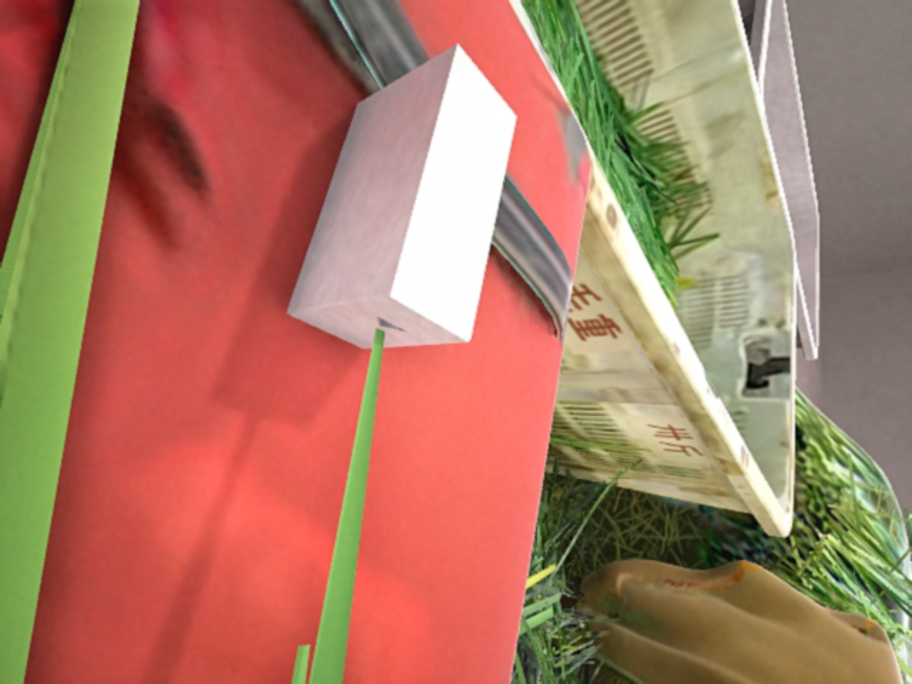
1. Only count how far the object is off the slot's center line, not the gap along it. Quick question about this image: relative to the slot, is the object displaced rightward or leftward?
It's displaced leftward.

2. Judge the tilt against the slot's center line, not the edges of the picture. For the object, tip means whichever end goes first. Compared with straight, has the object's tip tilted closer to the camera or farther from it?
Farther from the camera.

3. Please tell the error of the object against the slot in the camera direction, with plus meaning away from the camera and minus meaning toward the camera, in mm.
-3.6 mm

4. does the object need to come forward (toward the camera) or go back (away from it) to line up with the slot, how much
back, 3.6 mm

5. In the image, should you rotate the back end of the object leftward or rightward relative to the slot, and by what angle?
Leftward, 5°

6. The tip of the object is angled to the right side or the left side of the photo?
It is angled to the left side.

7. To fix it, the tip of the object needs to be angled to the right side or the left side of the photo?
It needs to be angled to the right side.
